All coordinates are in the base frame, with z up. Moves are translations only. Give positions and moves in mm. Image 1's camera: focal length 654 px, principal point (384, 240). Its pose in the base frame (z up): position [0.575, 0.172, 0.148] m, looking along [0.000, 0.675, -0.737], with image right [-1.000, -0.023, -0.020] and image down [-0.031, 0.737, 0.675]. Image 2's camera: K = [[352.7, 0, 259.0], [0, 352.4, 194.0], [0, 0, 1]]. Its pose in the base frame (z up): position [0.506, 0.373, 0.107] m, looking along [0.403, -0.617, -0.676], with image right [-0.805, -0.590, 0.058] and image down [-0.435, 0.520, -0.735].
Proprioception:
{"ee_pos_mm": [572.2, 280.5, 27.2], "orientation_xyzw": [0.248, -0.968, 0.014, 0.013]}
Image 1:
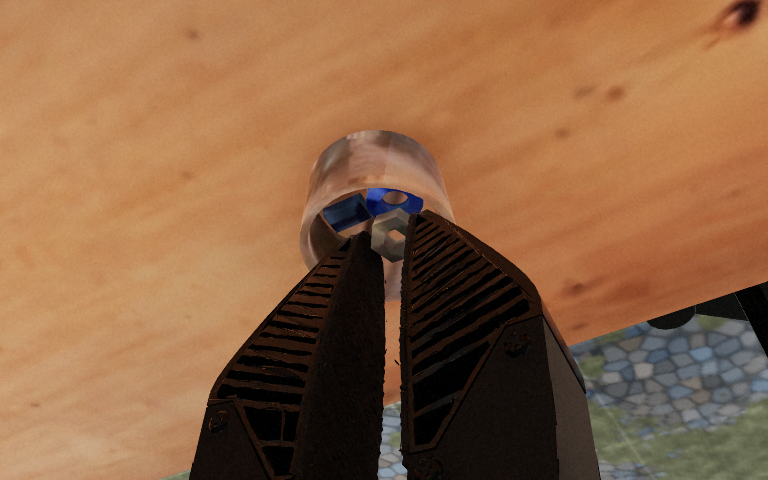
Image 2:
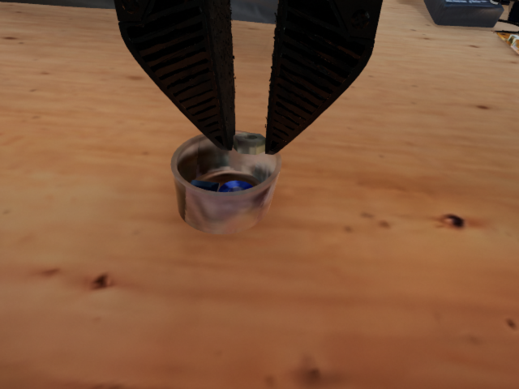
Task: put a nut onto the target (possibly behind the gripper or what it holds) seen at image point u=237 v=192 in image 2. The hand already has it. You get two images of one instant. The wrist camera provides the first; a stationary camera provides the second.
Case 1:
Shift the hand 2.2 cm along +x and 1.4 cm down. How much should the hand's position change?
[22.0, 0.0, -14.0]
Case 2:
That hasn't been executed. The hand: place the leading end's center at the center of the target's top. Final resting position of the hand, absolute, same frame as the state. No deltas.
[572.8, 286.9, 8.3]
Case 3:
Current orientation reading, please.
[0.248, -0.968, 0.014, 0.013]
